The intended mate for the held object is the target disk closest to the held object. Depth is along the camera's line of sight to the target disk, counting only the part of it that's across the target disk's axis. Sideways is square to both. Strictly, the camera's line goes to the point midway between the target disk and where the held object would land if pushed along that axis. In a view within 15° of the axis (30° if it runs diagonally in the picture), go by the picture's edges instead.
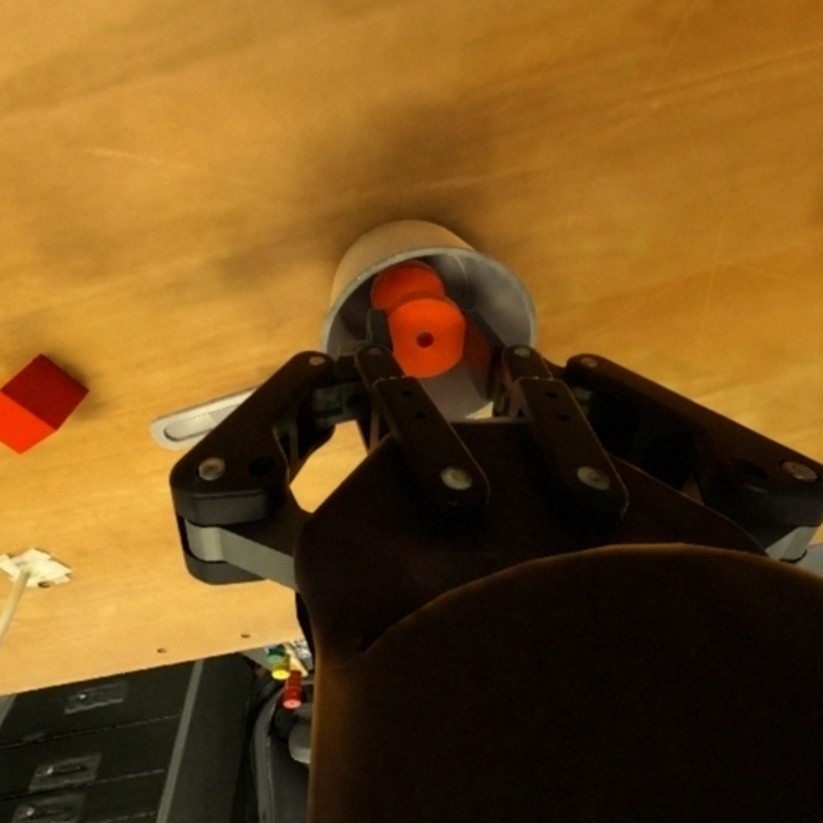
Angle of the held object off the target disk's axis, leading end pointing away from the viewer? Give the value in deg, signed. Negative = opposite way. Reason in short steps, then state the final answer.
Leading end at [420, 329]
10 mm back along its center line: [424, 339]
If it were straight, that would be at [425, 341]
The difference has a component of 2.0 px toward the viewer
At about 2.01 px/mm, that's 2.0 / 2.01 = 1.0 mm
Its rear end leans asin(1.0 / 10) = 6° that way, so its leading end points away from the viewer
=> 6
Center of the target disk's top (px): [409, 300]
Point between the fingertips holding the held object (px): [420, 329]
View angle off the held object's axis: 28 deg
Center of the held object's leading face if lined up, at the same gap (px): [420, 329]
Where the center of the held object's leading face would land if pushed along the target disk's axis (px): [408, 300]
